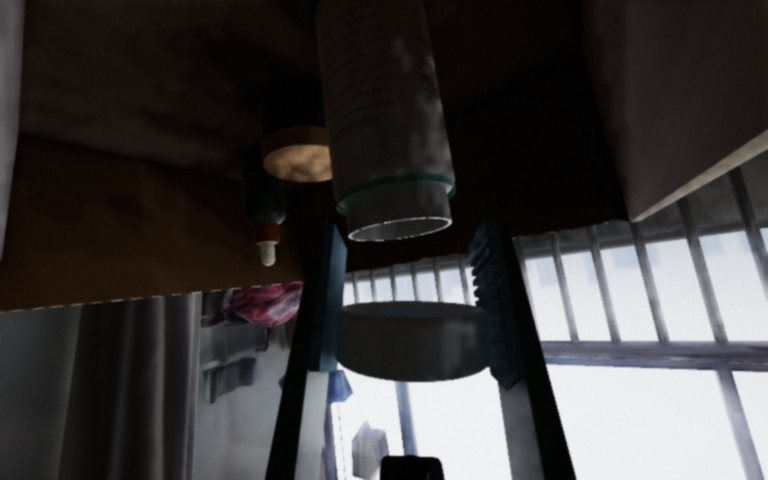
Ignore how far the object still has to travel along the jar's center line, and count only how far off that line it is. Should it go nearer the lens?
No

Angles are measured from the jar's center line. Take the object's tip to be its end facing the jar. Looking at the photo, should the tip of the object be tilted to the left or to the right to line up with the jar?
To the left.
